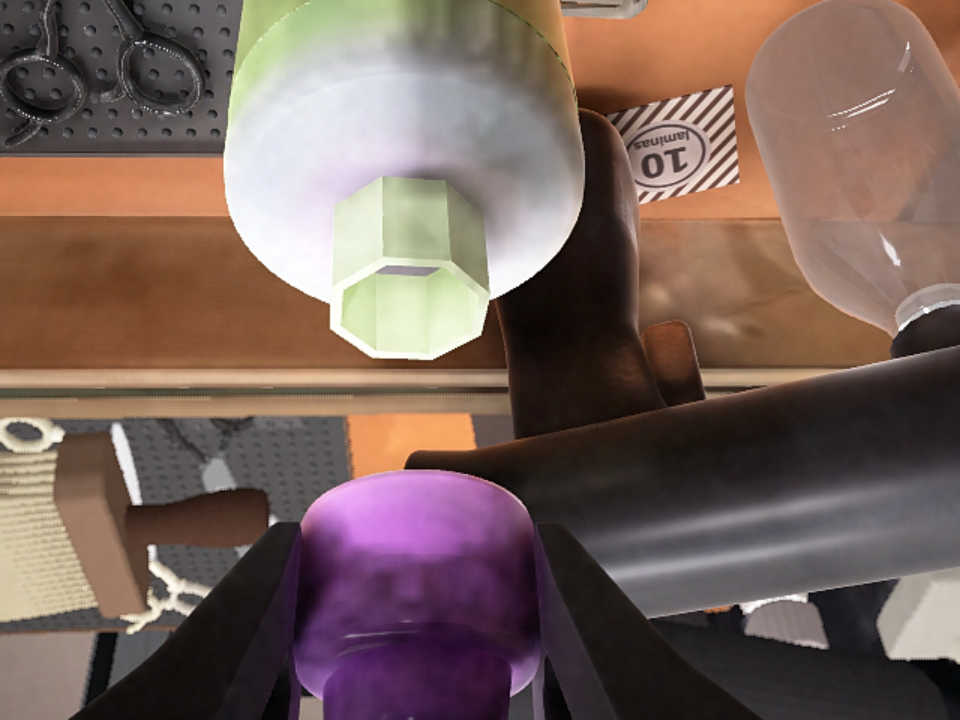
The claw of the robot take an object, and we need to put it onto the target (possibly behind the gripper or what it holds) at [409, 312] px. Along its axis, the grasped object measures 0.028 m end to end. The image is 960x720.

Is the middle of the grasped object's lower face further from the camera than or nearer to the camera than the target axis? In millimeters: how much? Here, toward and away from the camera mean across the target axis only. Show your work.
Leading end at (417, 527), target at (409, 312)
Gap along the axis ≈ 31.0 mm
Pushed straight on, it lands at (412, 325)
Its miss has a component of 13.1 px further from the camera
Scale that way ≈ 4.74 px/mm
Offset = 13.1 / 4.74 = 2.8 mm
Final answer: 2.8 mm further
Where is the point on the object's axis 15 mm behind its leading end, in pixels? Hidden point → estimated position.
(417, 649)
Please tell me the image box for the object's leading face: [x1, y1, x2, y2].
[299, 464, 532, 581]
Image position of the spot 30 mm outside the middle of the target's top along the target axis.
(412, 508)
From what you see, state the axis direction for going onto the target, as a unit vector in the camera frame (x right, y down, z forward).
[-0.06, -0.79, 0.61]
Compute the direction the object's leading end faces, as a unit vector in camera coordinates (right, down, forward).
[-0.04, -0.78, 0.62]
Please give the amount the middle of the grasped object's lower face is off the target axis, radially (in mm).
2.8
